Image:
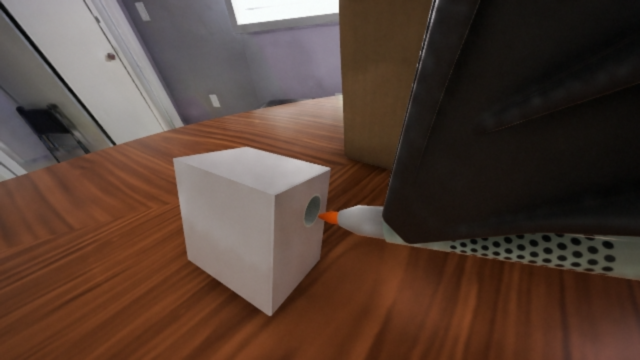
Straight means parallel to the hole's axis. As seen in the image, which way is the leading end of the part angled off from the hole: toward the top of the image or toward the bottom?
bottom

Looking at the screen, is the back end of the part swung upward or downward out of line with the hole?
upward

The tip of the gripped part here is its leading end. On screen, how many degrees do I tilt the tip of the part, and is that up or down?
12.9°, up

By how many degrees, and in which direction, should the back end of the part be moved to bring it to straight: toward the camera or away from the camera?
6.5°, away from the camera

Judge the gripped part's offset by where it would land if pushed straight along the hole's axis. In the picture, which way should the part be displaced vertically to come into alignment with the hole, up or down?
Up

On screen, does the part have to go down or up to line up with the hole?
Up
